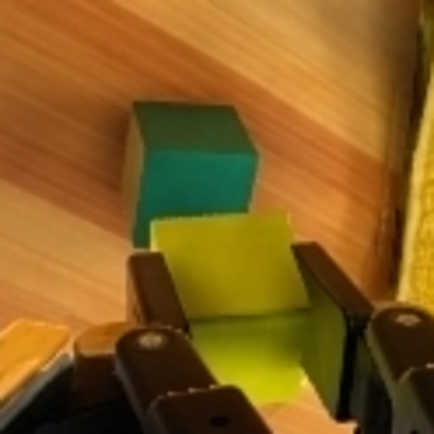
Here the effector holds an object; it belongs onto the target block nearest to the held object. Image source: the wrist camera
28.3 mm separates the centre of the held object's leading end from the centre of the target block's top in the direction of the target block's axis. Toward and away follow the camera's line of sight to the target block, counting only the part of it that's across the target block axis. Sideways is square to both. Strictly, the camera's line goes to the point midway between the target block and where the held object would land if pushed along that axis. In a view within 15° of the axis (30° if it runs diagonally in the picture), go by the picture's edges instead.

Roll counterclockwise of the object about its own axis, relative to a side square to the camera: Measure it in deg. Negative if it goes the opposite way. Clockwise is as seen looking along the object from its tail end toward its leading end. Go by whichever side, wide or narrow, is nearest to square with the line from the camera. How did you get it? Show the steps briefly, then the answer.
Across its leading end, its midline runs from (151, 268) to (279, 259)
Square to the camera, that would run from (152, 279) to (279, 248)
So it's rolled about 13° clockwise
So: -13
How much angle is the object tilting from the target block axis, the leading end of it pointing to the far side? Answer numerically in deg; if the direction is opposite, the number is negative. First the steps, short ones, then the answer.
If it were straight, the object would be seen about 38° from end-on
It's seen about 45° from end-on
Its tail end leans 45 - 38 = 7° to the far side, so its leading end points to the near side
So: -7
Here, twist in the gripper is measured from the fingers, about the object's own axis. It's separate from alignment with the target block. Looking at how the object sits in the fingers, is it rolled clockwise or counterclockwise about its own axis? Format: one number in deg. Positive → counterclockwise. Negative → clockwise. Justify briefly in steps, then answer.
Across its leading end, its midline runs from (151, 268) to (279, 259)
Square in the fingers, that would run from (151, 267) to (279, 260)
So it's rolled about 2° counterclockwise
So: 2
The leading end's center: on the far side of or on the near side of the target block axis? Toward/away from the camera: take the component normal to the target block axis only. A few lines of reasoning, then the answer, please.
Leading end at (216, 264), target block at (195, 203)
Gap along the axis ≈ 28.3 mm
Pushed straight on, it lands at (194, 197)
Its miss has a component of 6.2 px to the near side
Scale that way ≈ 3.31 px/mm
Offset = 6.2 / 3.31 = 1.9 mm
So: Near side
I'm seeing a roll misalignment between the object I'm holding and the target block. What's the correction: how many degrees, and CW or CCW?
8° CW
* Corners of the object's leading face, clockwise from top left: (151, 218), (286, 209), (272, 304), (150, 313)
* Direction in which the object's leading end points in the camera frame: [-0.03, -0.63, 0.78]
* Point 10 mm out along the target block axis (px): (202, 225)
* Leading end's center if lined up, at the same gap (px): (217, 270)
